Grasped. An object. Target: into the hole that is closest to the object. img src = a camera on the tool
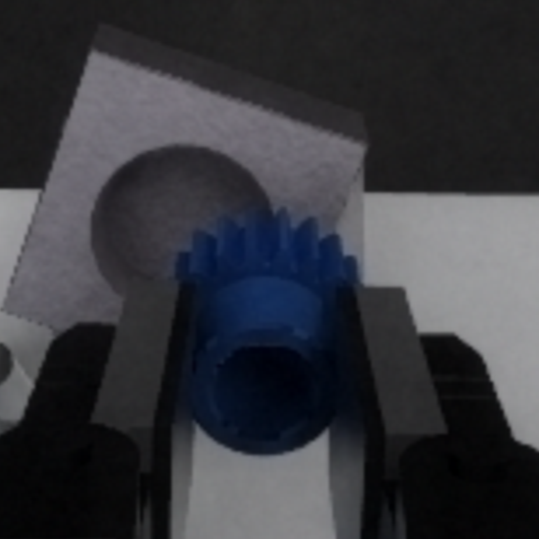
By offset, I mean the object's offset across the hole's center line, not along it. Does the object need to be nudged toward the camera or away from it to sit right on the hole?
Away from it
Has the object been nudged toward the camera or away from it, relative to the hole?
Toward it
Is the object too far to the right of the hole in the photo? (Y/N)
Y
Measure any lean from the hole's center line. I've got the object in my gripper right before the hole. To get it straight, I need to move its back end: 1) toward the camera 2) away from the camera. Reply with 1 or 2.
1
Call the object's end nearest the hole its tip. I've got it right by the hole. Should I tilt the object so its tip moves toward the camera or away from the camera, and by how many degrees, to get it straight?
Tip away from the camera, 6°
